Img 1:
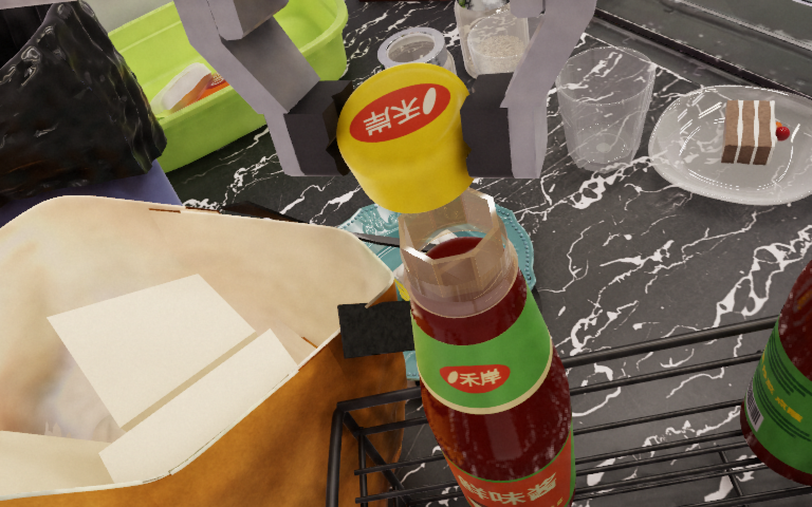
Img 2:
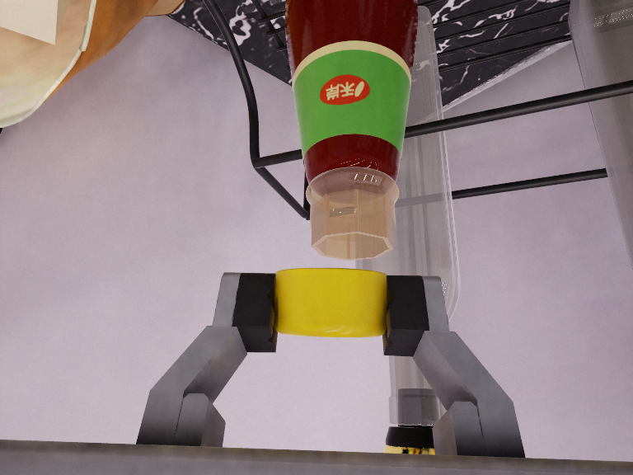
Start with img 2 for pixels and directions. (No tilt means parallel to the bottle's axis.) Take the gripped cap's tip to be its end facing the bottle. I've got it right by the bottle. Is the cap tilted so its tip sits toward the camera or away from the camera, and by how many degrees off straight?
Tip toward the camera, 12°

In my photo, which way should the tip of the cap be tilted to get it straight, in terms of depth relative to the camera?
Away from the camera

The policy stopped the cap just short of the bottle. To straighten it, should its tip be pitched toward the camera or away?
Its tip should be pitched away from the camera.

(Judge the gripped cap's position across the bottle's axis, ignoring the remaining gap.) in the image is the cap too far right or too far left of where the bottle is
too far left

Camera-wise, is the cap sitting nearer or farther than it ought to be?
nearer

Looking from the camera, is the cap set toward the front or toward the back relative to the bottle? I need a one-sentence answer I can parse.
It is set toward the front.
